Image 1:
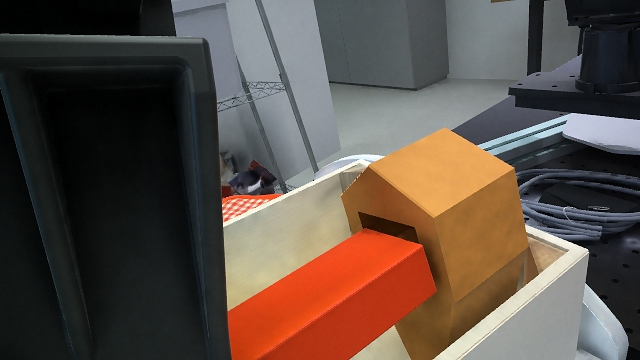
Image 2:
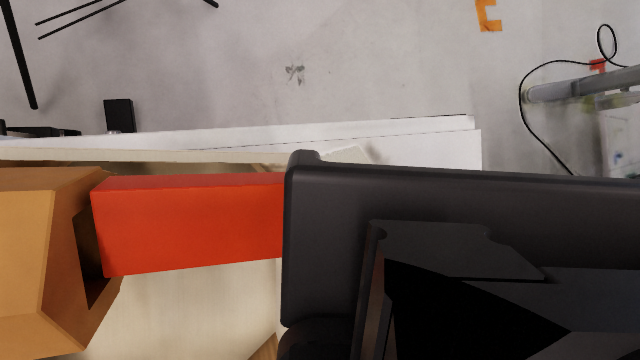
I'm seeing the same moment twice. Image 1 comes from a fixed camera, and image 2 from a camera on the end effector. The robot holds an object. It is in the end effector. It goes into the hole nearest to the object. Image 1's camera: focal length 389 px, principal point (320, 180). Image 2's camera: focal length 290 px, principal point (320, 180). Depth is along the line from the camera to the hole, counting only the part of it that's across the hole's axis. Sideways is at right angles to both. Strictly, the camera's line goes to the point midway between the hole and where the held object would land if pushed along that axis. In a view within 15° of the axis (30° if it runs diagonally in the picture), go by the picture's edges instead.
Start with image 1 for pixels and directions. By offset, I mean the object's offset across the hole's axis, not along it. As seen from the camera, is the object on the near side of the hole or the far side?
near

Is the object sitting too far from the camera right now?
No

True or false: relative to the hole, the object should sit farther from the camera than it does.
True

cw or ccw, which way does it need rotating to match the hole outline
cw

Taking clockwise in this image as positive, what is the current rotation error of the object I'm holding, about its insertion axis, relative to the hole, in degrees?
-2°

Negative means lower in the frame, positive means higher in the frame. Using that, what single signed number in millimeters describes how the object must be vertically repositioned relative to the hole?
+5.3 mm

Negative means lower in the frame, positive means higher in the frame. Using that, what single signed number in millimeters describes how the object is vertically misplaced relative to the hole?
-5.3 mm

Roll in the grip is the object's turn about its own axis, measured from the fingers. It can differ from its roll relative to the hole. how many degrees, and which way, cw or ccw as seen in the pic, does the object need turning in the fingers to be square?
3° ccw
